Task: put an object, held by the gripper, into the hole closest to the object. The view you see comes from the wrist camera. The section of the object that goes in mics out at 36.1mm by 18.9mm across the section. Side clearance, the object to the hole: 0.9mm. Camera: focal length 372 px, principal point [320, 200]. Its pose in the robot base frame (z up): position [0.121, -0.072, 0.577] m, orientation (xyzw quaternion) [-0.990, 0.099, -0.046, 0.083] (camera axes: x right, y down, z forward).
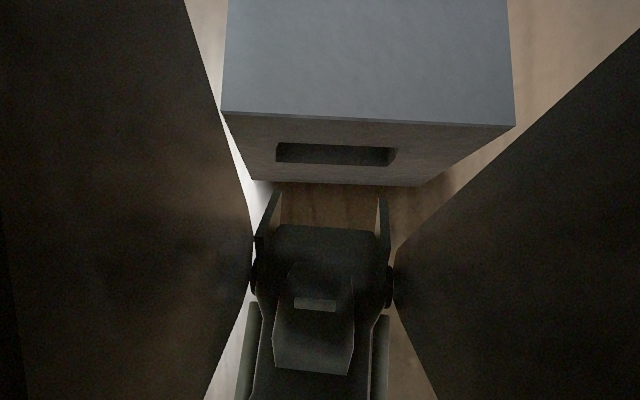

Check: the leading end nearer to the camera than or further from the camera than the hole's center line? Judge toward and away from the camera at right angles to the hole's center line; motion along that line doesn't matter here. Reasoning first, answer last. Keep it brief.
Leading end at [329, 193], hole at [335, 155]
Gap along the axis ≈ 14.1 mm
Pushed straight in, it lands at [330, 143]
Its miss has a component of 12.1 px nearer to the camera
Scale that way ≈ 1.05 px/mm
Offset = 12.1 / 1.05 = 11.5 mm
=> nearer

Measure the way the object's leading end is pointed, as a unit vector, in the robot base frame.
[0.31, 0.94, -0.15]

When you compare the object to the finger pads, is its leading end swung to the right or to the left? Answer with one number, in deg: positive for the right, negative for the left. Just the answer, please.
1

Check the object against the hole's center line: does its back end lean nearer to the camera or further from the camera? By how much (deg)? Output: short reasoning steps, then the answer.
If it were straight, the object would be seen about 79° from end-on
It's seen about 70° from end-on
Its back end leans 79 - 70 = 9° nearer to the camera, so its leading end points further from the camera
=> 9 degrees nearer

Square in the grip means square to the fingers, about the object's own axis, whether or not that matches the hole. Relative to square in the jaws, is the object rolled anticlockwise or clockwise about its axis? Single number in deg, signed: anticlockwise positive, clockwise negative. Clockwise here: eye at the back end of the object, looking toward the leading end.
9

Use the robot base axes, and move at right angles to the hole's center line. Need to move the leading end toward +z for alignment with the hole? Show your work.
Move to the right ≈ 1.4 mm, along [0.97, -0.23, 0.10]
Move further from the camera ≈ 11.5 mm, along [0.10, -0.02, -0.99]
z: 1.4 × 0.1 + 11.5 × -0.99 = -11.2 mm
=> no

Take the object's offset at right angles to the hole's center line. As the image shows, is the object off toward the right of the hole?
No

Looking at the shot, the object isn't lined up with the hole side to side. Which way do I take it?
Right

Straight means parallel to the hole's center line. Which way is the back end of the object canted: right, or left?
It's canted left.

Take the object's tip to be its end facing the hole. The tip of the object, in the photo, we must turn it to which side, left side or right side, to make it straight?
left

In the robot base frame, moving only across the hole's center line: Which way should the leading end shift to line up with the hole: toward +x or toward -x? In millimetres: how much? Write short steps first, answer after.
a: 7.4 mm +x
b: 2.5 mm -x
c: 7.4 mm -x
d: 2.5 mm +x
Move to the right ≈ 1.4 mm, along [0.97, -0.23, 0.10]
Move further from the camera ≈ 11.5 mm, along [0.10, -0.02, -0.99]
x: 1.4 × 0.97 + 11.5 × 0.1 = 2.5 mm
=> d

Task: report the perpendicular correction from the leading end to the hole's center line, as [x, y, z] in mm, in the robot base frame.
[2.6, -0.6, -11.2]

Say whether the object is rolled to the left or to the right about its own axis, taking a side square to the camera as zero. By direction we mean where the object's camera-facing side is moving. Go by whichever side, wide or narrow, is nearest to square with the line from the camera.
left

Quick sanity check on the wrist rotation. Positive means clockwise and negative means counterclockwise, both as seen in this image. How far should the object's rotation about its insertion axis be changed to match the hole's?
9°

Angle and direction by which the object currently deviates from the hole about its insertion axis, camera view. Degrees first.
9° counterclockwise
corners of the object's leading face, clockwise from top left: [272, 188], [387, 196], [387, 198], [273, 190]
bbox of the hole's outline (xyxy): [273, 142, 397, 166]
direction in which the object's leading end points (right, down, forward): [0.10, -0.94, 0.33]
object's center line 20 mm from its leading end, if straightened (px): [328, 268]
